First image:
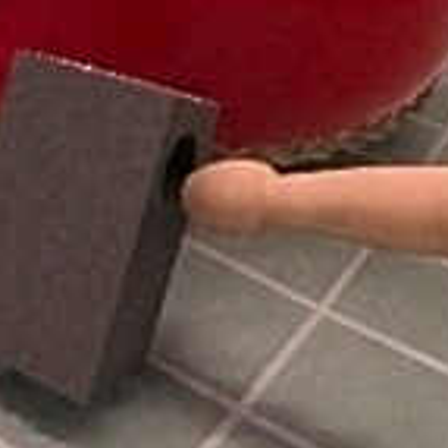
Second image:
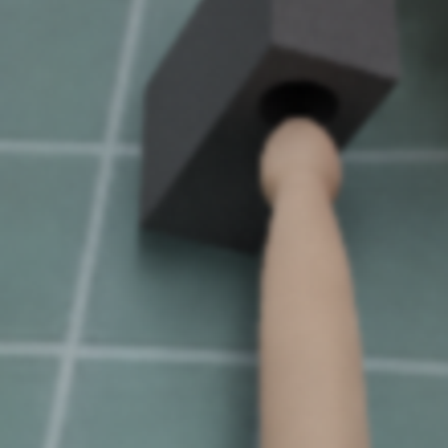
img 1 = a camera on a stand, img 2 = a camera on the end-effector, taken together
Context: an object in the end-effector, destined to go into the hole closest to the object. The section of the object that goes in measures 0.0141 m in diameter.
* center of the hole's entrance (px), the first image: [179, 169]
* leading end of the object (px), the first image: [187, 194]
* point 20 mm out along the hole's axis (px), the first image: [274, 202]
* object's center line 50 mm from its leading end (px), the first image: [443, 213]
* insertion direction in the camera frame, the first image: [-0.82, -0.31, 0.47]
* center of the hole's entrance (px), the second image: [298, 106]
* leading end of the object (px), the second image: [298, 132]
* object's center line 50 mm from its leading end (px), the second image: [308, 322]
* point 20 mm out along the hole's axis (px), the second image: [301, 197]
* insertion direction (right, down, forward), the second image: [-0.02, -0.76, 0.65]
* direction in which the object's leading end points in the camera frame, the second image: [-0.03, -0.55, 0.83]
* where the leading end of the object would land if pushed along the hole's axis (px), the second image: [298, 122]
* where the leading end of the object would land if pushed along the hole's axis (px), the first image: [177, 191]
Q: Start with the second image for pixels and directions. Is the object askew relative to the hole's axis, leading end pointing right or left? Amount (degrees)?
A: left, 0.6°
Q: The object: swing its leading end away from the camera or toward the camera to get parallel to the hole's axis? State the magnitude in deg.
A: toward, 16.0°
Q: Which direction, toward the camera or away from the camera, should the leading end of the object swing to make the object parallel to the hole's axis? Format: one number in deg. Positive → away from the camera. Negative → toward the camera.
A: -16.0
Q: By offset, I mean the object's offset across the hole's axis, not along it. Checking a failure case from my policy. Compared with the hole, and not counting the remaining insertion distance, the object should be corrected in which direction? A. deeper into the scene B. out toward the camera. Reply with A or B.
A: B
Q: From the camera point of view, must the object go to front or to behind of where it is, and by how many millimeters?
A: To front, 4.9 mm
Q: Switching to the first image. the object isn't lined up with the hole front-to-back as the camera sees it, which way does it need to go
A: forward, toward the camera
